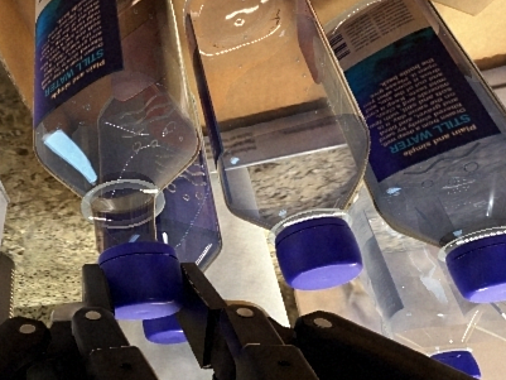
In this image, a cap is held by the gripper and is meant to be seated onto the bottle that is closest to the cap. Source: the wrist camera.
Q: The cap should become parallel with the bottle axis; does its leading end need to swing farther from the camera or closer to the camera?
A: farther
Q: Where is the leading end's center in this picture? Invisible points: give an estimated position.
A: (136, 255)
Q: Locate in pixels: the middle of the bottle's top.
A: (126, 246)
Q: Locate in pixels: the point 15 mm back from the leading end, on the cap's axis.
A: (140, 293)
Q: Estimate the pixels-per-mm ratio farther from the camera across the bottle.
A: 1.3
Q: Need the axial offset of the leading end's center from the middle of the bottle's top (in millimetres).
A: 4
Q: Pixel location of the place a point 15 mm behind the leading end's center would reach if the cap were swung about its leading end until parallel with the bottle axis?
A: (140, 292)
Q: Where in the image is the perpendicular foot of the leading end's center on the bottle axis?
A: (127, 256)
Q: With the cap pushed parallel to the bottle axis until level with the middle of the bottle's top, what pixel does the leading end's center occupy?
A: (135, 245)
